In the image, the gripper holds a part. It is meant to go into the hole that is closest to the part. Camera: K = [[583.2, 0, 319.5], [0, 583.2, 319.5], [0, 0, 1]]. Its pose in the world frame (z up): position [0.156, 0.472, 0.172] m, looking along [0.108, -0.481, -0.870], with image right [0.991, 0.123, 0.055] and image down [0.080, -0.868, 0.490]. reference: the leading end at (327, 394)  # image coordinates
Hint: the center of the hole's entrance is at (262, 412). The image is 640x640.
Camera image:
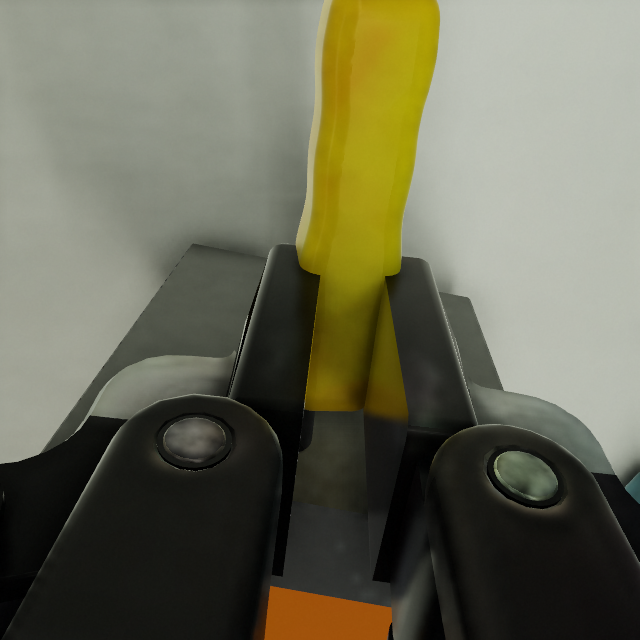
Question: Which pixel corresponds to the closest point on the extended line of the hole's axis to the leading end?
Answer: (266, 385)
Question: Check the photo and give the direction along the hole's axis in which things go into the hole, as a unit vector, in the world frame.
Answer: [-0.06, -1.00, 0.00]
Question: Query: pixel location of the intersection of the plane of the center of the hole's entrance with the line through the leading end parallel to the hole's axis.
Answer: (321, 421)
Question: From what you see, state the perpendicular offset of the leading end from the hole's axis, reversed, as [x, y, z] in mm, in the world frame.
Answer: [-9.1, 0.5, -0.4]
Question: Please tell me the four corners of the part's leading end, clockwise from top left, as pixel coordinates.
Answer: (289, 373), (357, 374), (370, 418), (294, 417)
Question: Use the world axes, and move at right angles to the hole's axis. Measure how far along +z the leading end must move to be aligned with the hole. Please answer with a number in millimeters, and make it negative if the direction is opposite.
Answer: -0.4
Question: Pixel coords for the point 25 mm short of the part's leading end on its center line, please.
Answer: (349, 236)
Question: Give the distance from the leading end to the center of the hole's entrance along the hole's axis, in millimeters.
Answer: 5.0
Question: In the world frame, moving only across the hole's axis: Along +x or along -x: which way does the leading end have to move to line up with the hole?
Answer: -x
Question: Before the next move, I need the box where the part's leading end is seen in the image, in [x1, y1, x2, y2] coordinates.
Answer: [289, 373, 370, 418]
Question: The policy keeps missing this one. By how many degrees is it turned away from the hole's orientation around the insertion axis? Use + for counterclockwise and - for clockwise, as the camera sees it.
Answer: 10°
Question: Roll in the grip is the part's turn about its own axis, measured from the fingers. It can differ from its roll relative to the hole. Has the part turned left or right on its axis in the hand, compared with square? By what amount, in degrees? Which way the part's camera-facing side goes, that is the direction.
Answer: 9° right
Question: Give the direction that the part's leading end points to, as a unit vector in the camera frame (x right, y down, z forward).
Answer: [-0.11, 0.88, 0.47]
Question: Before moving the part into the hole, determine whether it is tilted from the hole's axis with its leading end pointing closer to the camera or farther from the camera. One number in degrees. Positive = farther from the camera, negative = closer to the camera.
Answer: 0
